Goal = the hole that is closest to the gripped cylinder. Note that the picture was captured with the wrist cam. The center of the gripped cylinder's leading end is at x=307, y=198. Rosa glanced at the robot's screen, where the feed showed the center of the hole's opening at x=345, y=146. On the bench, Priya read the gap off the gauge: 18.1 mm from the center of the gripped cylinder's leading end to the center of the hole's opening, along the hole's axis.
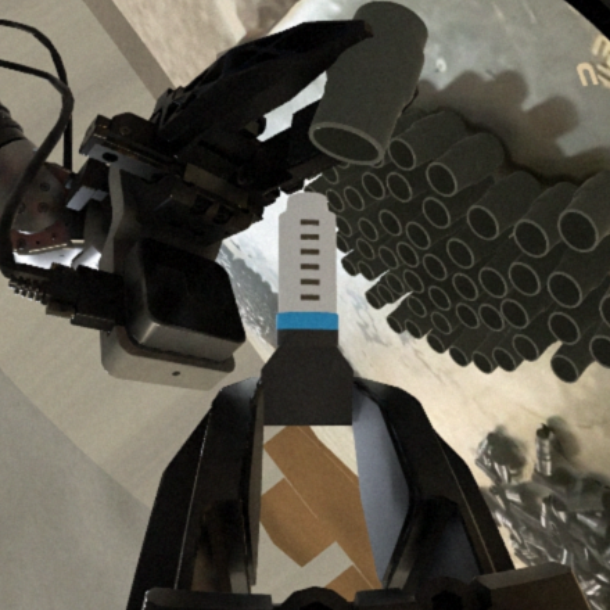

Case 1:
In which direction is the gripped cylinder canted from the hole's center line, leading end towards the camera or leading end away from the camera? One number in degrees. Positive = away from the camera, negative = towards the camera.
2
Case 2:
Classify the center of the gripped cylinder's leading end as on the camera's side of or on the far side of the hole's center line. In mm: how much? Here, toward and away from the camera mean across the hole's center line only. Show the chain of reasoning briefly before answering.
Leading end at x=307, y=198, hole at x=345, y=146
Gap along the axis ≈ 18.1 mm
Pushed straight in, it lands at x=329, y=140
Its miss has a component of 0.4 px away from the camera
Scale that way ≈ 1.59 px/mm
Offset = 0.4 / 1.59 = 0.3 mm
=> Far side, 0.3 mm
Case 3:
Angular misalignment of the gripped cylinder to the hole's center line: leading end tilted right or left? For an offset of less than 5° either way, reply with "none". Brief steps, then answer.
Leading end at x=307, y=198
50 mm back along its center line: x=307, y=393
If it were straight, that would be at x=241, y=381
The difference has a component of 65.1 px right
At about 3.95 px/mm, that's 65.1 / 3.95 = 16.5 mm
Its tail end leans asin(16.5 / 50) = 19° that way, so its leading end points left
=> Left
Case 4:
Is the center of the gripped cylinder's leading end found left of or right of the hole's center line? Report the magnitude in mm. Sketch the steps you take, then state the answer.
Leading end at x=307, y=198, hole at x=345, y=146
Gap along the axis ≈ 18.1 mm
Pushed straight in, it lands at x=329, y=140
Its miss has a component of 17.0 px left
Scale that way ≈ 3.79 px/mm
Offset = 17.0 / 3.79 = 4.5 mm
=> Left, 4.5 mm
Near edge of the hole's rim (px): x=351, y=131
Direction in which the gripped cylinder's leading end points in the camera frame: [0.00, -0.99, -0.13]
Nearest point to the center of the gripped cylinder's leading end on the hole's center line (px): x=323, y=204
